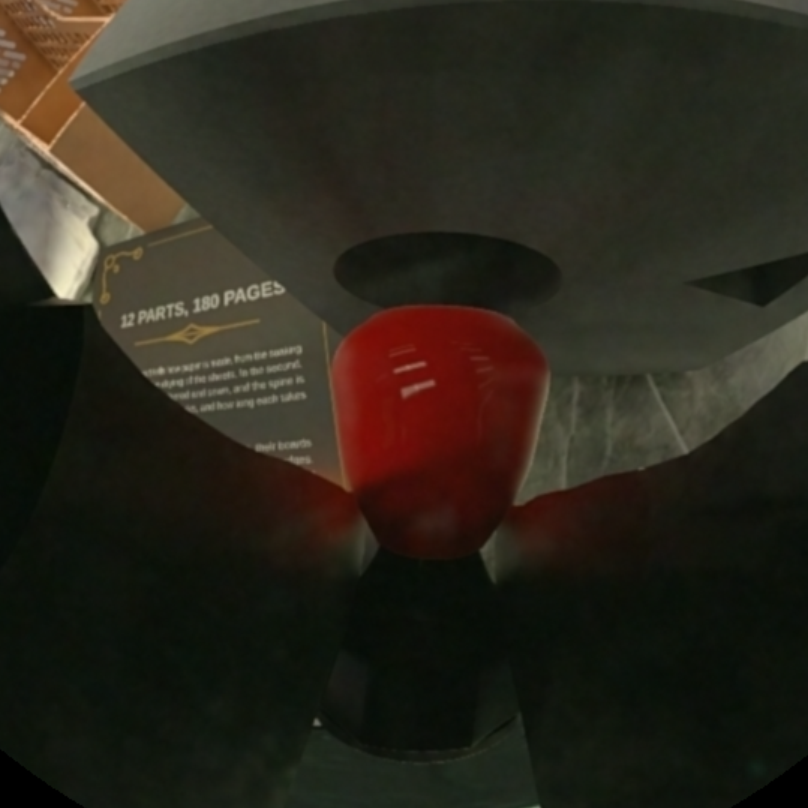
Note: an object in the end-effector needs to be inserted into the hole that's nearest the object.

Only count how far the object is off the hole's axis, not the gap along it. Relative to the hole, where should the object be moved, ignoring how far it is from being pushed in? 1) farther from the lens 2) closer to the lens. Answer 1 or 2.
2

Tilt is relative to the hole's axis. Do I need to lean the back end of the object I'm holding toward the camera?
Yes.

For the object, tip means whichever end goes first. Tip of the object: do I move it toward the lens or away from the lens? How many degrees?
Away from the lens, 5.8°

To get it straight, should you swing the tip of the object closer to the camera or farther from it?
farther
